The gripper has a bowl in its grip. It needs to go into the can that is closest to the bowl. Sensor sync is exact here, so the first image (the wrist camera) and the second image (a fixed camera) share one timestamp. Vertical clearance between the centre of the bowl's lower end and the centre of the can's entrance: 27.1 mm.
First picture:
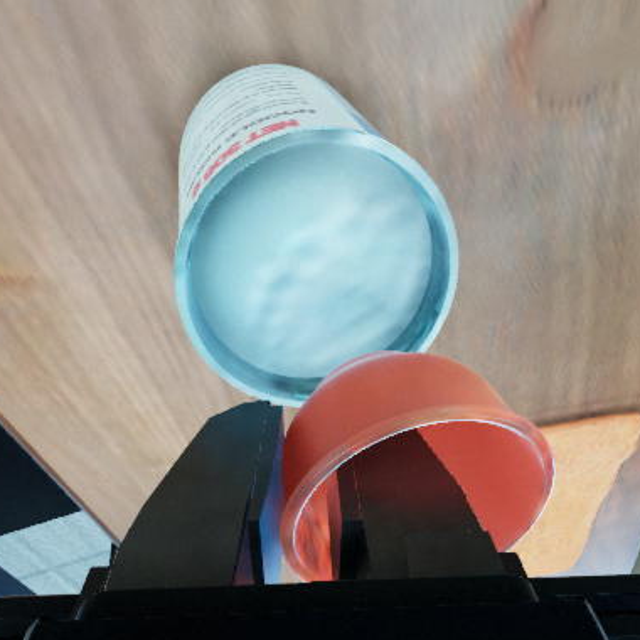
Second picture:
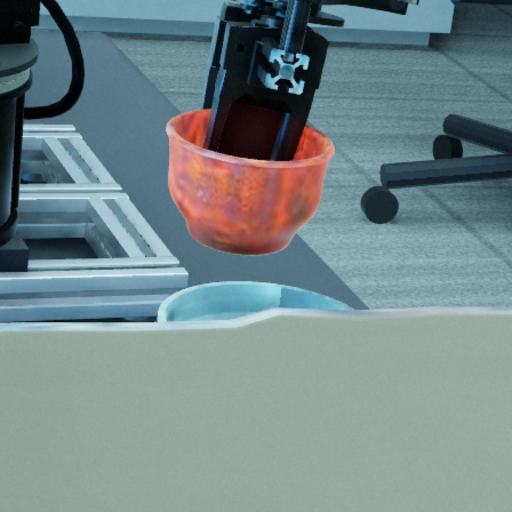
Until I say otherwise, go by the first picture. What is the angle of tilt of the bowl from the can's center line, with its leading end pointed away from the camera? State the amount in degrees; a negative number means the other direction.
0.3
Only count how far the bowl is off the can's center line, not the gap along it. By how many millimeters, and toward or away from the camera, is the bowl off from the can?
13 mm away from the camera.
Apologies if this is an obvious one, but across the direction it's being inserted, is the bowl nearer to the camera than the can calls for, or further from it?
further
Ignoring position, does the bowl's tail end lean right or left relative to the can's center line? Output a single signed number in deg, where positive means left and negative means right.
-0.5
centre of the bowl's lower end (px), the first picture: (373, 407)
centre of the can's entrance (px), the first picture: (323, 294)
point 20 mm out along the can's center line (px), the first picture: (342, 341)
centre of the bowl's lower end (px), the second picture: (238, 240)
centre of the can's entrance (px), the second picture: (267, 321)
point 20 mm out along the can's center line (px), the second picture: (275, 259)
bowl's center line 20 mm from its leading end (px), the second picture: (246, 174)
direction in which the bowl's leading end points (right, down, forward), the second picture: [-0.18, 0.91, 0.38]
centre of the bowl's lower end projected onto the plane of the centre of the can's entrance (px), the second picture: (229, 326)
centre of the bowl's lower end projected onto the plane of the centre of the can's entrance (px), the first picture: (345, 339)
